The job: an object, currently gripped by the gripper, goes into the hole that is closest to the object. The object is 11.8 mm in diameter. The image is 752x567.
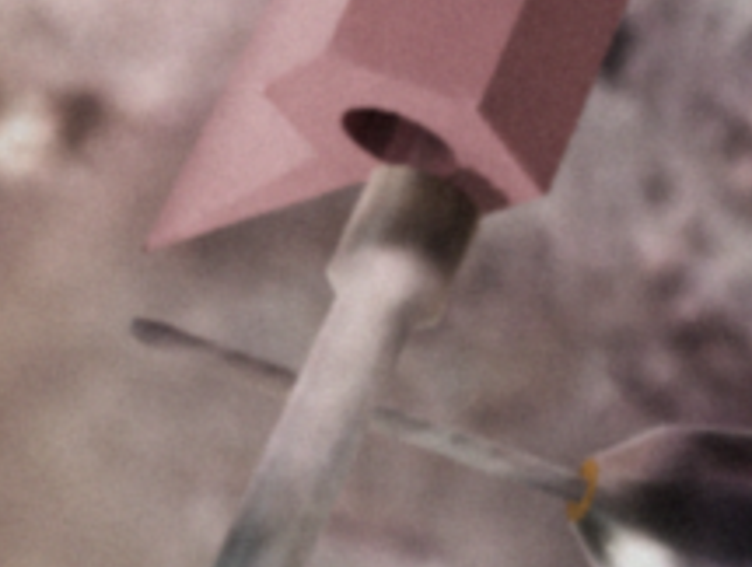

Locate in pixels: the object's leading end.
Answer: x=426, y=198

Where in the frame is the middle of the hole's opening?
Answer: x=399, y=142

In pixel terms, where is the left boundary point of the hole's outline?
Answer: x=340, y=116

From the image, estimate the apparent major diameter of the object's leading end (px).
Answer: 119

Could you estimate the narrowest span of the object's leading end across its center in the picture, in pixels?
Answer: 46

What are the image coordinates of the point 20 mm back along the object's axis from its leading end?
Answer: x=347, y=372

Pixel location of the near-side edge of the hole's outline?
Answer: x=409, y=118

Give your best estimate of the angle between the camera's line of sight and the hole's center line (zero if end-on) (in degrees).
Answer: 66

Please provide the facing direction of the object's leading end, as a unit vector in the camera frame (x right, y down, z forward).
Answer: [0.42, -0.81, 0.41]

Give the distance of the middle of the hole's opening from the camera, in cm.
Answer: 19.2 cm

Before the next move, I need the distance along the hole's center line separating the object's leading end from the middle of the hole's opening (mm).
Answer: 2.9

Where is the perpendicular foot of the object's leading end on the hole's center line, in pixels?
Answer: x=387, y=167

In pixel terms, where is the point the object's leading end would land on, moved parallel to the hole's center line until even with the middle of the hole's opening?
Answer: x=437, y=173

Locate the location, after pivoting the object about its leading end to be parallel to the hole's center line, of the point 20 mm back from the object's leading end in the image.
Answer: x=348, y=374

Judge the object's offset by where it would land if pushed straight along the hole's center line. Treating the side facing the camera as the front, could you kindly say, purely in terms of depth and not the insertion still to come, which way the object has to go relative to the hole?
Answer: Toward the front

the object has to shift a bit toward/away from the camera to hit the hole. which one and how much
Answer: toward, 3.1 mm

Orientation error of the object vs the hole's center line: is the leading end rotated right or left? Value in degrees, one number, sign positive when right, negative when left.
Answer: 0

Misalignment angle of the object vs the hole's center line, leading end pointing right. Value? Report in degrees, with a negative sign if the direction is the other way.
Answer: 0

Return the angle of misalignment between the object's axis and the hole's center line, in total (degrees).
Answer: 1

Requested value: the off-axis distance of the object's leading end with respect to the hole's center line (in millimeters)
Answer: 5.7
